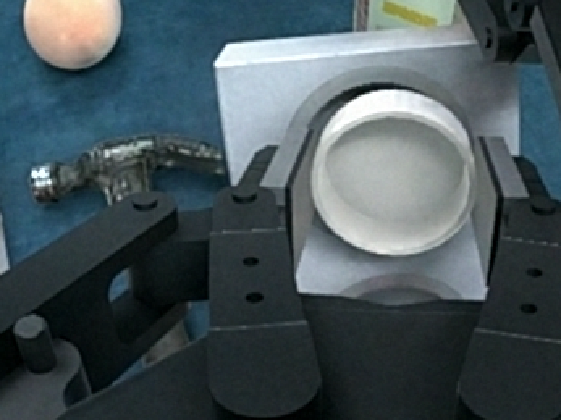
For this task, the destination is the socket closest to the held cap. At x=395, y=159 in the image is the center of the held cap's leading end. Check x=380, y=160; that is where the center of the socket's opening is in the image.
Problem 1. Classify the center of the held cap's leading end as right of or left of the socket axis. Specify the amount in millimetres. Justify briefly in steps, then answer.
Leading end at x=395, y=159, socket at x=380, y=160
Gap along the axis ≈ 5.9 mm
Pushed straight in, it lands at x=392, y=152
Its miss has a component of 14.3 px right
Scale that way ≈ 3.65 px/mm
Offset = 14.3 / 3.65 = 3.9 mm
Answer: right, 3.9 mm
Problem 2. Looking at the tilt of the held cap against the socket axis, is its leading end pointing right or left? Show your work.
Leading end at x=395, y=159
10 mm back along its center line: x=394, y=177
If it were straight, that would be at x=400, y=173
The difference has a component of 7.1 px left
At about 4.0 px/mm, that's 7.1 / 4.0 = 1.8 mm
Its back end leans asin(1.8 / 10) = 10° that way, so its leading end points right
Answer: right
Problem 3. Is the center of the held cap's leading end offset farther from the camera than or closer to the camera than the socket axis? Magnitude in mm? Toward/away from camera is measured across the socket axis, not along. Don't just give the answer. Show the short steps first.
Leading end at x=395, y=159, socket at x=380, y=160
Gap along the axis ≈ 5.9 mm
Pushed straight in, it lands at x=392, y=152
Its miss has a component of 4.6 px closer to the camera
Scale that way ≈ 3.38 px/mm
Offset = 4.6 / 3.38 = 1.4 mm
Answer: closer, 1.4 mm
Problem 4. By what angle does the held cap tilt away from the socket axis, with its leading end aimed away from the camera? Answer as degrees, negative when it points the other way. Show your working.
Leading end at x=395, y=159
10 mm back along its center line: x=394, y=177
If it were straight, that would be at x=400, y=173
The difference has a component of 1.1 px farther from the camera
At about 3.64 px/mm, that's 1.1 / 3.64 = 0.3 mm
Its back end leans asin(0.3 / 10) = 2° that way, so its leading end points closer to the camera
Answer: -2
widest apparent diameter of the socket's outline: 161 px
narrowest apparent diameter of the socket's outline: 148 px
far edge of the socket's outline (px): x=403, y=228
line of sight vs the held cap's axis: 26°
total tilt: 10°
